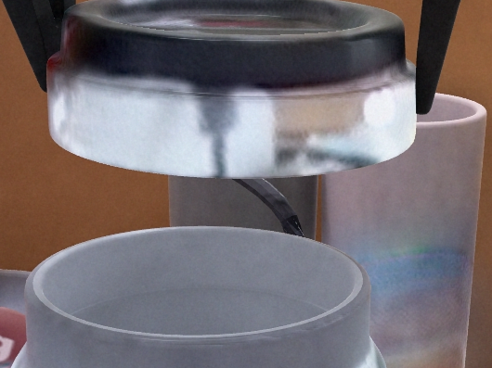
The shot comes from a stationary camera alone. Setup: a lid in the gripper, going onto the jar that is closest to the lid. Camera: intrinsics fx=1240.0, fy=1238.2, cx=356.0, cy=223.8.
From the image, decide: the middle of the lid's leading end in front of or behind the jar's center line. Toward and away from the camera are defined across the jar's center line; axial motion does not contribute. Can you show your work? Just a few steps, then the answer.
Leading end at (234, 131), jar at (200, 275)
Gap along the axis ≈ 33.3 mm
Pushed straight on, it lands at (234, 264)
Its miss has a component of 10.2 px away from the viewer
Scale that way ≈ 1.39 px/mm
Offset = 10.2 / 1.39 = 7.3 mm
So: Behind
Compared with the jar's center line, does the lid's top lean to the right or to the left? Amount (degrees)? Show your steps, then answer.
Leading end at (234, 131)
20 mm back along its center line: (235, 46)
If it were straight, that would be at (234, 46)
The difference has a component of 0.6 px to the right
At about 4.36 px/mm, that's 0.6 / 4.36 = 0.1 mm
Its top leans asin(0.1 / 20) = 0° that way
So: 0 deg
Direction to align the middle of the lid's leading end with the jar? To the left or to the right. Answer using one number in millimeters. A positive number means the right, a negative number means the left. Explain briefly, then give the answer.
Leading end at (234, 131), jar at (200, 275)
Gap along the axis ≈ 33.3 mm
Pushed straight on, it lands at (234, 264)
Its miss has a component of 33.8 px to the right
Scale that way ≈ 4.19 px/mm
Offset = 33.8 / 4.19 = 8.1 mm
So: -8.1
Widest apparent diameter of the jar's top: 346 px
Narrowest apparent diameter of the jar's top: 117 px
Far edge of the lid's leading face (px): (232, 94)
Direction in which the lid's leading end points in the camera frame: [-0.04, 0.95, 0.30]
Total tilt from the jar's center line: 1 deg
